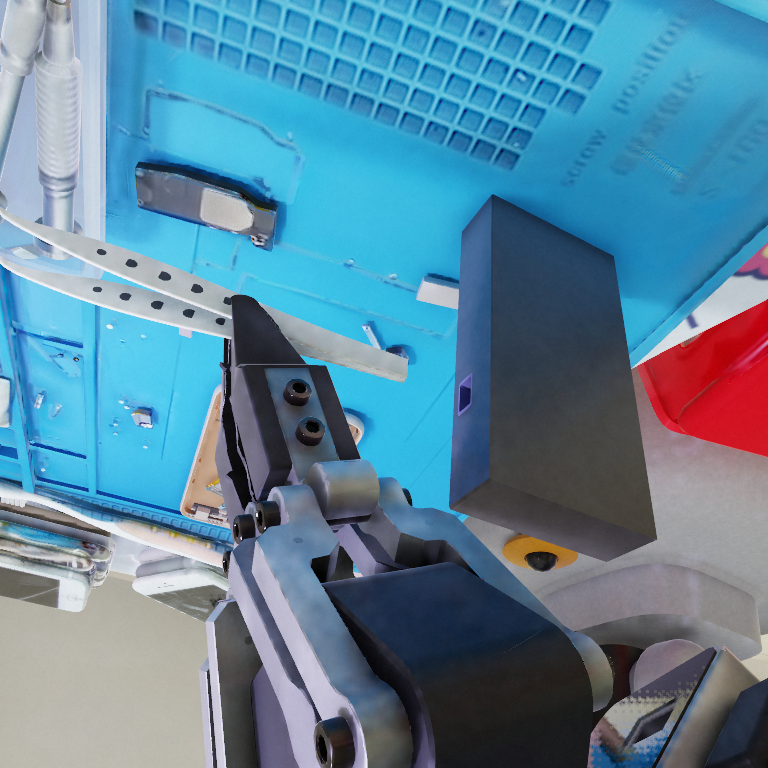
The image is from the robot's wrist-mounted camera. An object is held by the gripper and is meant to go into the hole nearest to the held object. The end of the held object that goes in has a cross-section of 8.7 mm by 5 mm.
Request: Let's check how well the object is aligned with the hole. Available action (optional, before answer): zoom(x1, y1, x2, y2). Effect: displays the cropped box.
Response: zoom(270, 250, 500, 480)
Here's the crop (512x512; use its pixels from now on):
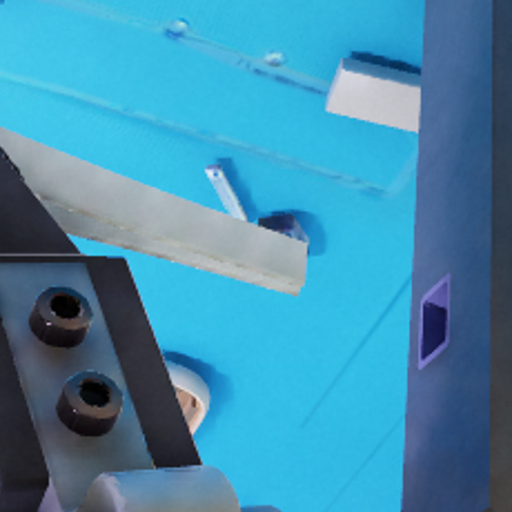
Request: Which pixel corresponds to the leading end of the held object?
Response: (302, 269)
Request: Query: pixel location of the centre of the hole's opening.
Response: (434, 320)
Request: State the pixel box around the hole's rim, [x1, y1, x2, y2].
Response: [420, 279, 447, 362]
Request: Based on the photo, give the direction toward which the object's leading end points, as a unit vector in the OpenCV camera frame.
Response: [0.94, 0.30, 0.19]
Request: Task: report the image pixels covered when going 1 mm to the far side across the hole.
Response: 3.4
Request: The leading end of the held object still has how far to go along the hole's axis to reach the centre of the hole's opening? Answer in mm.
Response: 19 mm
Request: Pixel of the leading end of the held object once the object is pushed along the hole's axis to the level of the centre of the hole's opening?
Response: (434, 322)
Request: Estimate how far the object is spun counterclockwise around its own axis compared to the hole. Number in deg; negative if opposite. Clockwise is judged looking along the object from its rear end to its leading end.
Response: +9.9
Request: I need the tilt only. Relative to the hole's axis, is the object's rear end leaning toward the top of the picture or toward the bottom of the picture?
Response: down
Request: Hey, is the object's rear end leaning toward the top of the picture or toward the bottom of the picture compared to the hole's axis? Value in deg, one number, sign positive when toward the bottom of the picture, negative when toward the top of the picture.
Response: +3.8
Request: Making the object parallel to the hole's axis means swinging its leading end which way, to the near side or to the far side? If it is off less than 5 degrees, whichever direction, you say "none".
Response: far side
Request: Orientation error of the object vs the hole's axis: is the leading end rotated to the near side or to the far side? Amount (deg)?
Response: near side, 6.6 degrees
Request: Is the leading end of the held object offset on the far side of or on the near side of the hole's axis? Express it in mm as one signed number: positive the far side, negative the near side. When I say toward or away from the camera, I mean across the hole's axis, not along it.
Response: 0
